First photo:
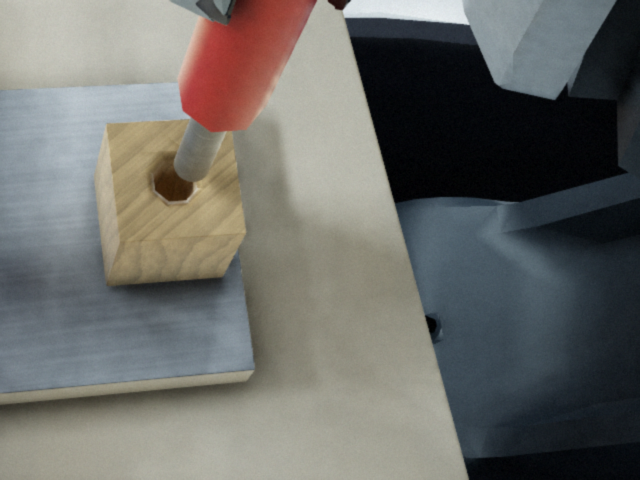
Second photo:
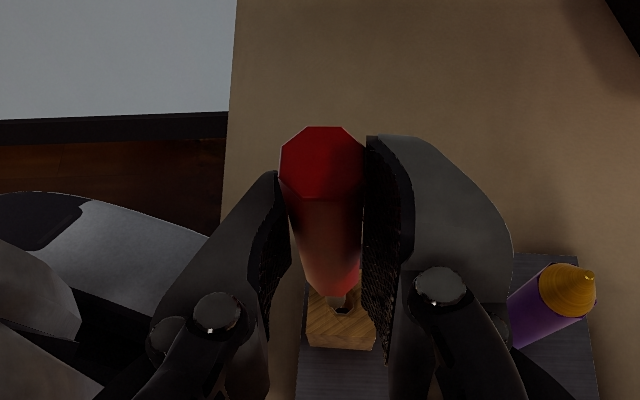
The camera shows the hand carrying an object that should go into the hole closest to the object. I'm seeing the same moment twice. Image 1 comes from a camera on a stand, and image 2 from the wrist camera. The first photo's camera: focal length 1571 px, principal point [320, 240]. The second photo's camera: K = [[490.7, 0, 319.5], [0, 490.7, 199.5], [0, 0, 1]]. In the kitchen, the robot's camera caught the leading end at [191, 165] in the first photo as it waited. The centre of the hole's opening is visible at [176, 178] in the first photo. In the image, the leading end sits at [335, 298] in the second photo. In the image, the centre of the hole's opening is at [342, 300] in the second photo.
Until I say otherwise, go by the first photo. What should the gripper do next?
Shift the object 2.3 mm left and 1.9 mm to the near side. Then slide it straight in.
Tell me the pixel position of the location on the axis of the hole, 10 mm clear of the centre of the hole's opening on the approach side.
[182, 162]
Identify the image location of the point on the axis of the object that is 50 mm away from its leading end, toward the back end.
[229, 73]
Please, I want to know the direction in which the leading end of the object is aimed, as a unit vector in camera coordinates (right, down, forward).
[-0.23, 0.34, 0.91]
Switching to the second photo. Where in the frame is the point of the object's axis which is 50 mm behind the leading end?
[332, 263]
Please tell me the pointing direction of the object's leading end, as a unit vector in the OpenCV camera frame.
[0.05, 0.42, 0.91]
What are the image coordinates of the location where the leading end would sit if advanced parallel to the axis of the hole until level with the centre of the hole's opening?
[335, 302]
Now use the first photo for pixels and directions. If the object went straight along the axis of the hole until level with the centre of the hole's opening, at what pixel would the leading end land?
[188, 174]
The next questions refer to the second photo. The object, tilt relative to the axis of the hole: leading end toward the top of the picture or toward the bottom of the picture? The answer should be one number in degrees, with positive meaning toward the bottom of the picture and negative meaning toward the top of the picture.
-1
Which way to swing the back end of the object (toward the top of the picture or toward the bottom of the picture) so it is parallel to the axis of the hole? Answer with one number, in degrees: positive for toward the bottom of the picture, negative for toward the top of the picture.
-1
